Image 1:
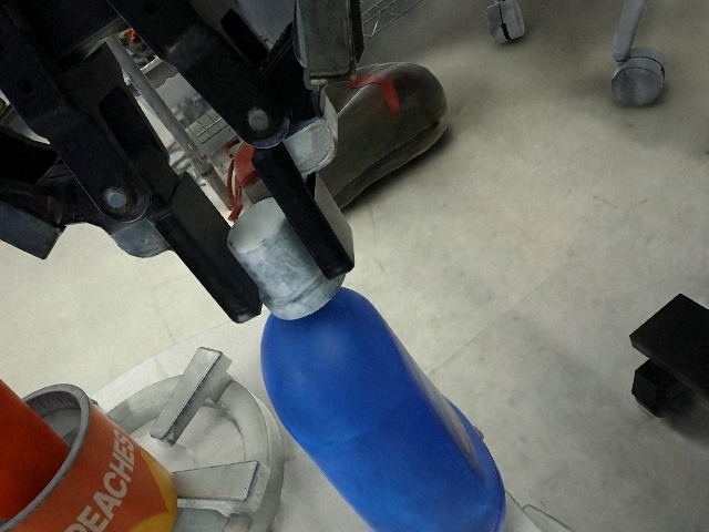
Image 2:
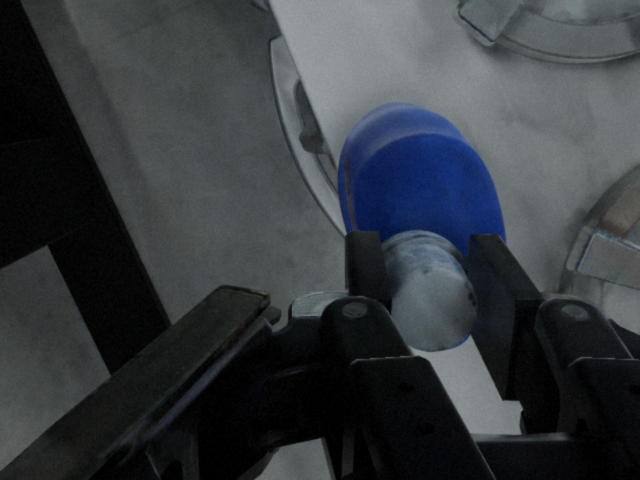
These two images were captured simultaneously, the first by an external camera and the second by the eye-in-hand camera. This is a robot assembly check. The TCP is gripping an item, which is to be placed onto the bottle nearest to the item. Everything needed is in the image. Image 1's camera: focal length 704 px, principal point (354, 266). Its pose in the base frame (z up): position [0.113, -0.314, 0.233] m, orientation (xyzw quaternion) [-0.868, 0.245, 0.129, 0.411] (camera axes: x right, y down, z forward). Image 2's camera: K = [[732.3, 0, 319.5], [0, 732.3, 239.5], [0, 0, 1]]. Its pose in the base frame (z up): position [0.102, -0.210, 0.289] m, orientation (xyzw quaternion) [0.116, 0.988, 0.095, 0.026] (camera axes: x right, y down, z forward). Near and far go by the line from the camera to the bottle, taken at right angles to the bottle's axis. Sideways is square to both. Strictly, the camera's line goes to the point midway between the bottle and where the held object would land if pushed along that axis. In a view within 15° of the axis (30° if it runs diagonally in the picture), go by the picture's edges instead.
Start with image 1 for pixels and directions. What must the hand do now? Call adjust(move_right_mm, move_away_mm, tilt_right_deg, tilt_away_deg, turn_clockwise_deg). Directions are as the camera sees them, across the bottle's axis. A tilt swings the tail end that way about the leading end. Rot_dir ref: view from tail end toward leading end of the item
adjust(-8.1, -0.2, 4, -2, 0)
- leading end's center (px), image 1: (308, 282)
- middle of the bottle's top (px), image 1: (294, 313)
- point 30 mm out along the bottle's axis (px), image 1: (237, 241)
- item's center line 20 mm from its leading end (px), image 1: (266, 234)
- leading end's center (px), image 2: (414, 280)
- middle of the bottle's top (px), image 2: (442, 263)
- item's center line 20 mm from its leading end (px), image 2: (430, 304)
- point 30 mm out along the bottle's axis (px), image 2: (462, 294)
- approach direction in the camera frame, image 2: [0.03, -0.19, 0.98]
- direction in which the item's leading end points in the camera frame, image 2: [-0.04, -0.21, 0.98]
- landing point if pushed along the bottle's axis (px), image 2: (412, 275)
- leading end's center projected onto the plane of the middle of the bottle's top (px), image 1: (317, 295)
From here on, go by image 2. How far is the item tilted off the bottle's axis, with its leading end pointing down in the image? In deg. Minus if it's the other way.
-1
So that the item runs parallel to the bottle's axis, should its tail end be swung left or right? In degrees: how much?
left, 4°
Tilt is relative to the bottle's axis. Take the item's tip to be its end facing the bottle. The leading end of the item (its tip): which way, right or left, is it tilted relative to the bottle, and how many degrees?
Left, 4°
